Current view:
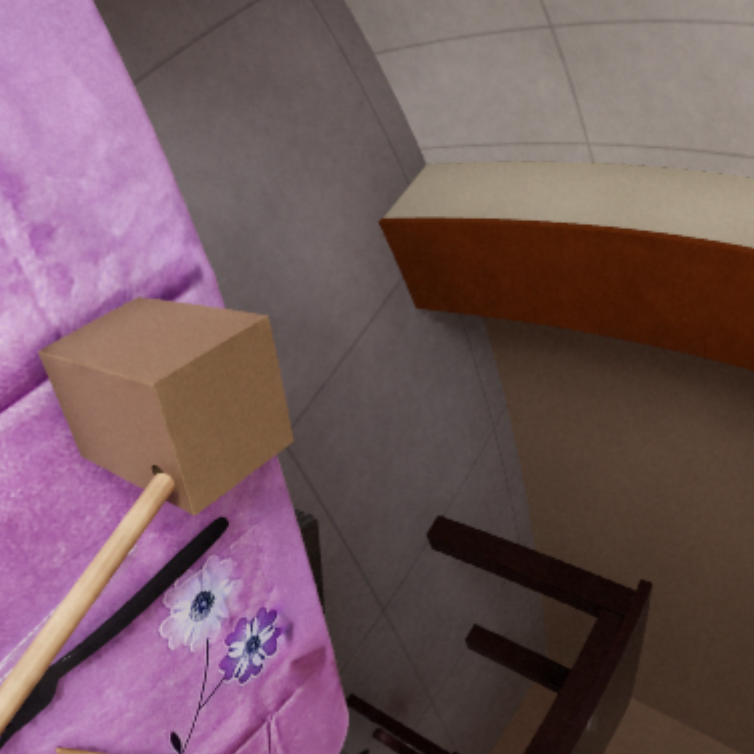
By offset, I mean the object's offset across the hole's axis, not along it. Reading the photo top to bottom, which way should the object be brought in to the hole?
Toward the top
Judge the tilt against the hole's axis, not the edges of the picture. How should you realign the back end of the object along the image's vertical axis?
Tilt it up
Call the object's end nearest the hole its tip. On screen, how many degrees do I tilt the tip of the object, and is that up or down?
14°, down
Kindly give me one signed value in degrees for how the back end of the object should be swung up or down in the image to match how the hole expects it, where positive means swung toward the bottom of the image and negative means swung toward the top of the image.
-14°
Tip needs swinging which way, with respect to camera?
Toward the camera.
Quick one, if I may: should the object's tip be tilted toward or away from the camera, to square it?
Toward
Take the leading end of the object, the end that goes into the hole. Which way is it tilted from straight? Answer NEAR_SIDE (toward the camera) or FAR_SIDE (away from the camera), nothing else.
FAR_SIDE
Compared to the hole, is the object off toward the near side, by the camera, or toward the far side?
Toward the near side, 4.3 mm.
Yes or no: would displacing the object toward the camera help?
No
